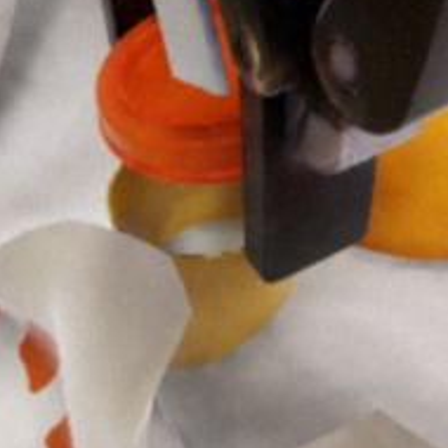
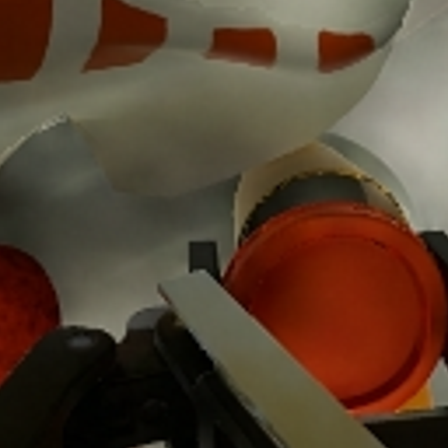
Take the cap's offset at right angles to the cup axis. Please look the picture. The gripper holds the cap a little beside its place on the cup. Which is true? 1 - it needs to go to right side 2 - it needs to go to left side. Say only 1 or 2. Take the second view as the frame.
1
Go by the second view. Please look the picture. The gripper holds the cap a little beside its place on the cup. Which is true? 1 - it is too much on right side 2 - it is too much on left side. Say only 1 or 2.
2
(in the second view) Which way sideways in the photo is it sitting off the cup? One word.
left
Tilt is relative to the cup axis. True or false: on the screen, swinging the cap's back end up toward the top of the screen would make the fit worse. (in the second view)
True
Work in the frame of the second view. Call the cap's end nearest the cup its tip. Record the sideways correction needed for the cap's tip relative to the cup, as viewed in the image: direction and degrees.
Left, 2°
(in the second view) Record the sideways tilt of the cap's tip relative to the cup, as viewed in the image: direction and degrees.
Right, 2°
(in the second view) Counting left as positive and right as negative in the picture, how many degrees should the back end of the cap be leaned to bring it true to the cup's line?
-2°
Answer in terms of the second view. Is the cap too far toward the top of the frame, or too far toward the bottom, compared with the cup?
Too far toward the bottom
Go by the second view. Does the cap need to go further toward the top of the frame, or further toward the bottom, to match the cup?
Further toward the top
